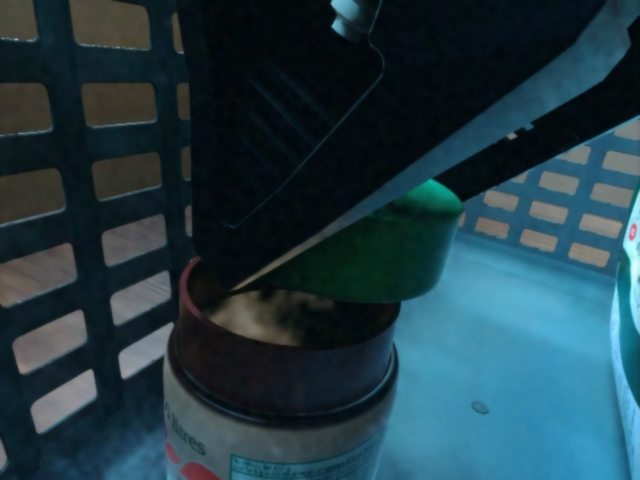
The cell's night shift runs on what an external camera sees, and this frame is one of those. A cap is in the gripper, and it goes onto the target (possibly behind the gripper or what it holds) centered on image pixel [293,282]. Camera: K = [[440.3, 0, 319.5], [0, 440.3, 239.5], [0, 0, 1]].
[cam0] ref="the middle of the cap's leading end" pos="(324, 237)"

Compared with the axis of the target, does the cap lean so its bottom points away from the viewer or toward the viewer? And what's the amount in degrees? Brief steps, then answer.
Bottom at (324, 237)
10 mm back along its center line: (332, 204)
If it were straight, that would be at (329, 204)
The difference has a component of 0.1 px away from the viewer
At about 1.16 px/mm, that's 0.1 / 1.16 = 0.1 mm
Its tail end leans asin(0.1 / 10) = 1° that way, so its bottom points toward the viewer
Final answer: 1° toward
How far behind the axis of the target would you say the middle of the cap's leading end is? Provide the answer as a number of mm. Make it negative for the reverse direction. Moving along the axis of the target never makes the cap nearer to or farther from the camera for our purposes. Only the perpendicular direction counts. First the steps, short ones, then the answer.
Bottom at (324, 237), target at (293, 282)
Gap along the axis ≈ 10.0 mm
Pushed straight on, it lands at (320, 268)
Its miss has a component of 17.0 px away from the viewer
Scale that way ≈ 1.66 px/mm
Offset = 17.0 / 1.66 = 10.2 mm
Final answer: 10.2
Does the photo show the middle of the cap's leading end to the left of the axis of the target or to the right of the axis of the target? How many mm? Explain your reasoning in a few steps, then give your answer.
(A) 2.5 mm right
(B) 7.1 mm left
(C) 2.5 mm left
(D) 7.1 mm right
Bottom at (324, 237), target at (293, 282)
Gap along the axis ≈ 10.0 mm
Pushed straight on, it lands at (320, 268)
Its miss has a component of 25.2 px to the right
Scale that way ≈ 3.53 px/mm
Offset = 25.2 / 3.53 = 7.1 mm
Final answer: D
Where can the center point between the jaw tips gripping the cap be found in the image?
(320, 238)
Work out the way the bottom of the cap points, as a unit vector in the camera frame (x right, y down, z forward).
[-0.22, 0.90, 0.39]
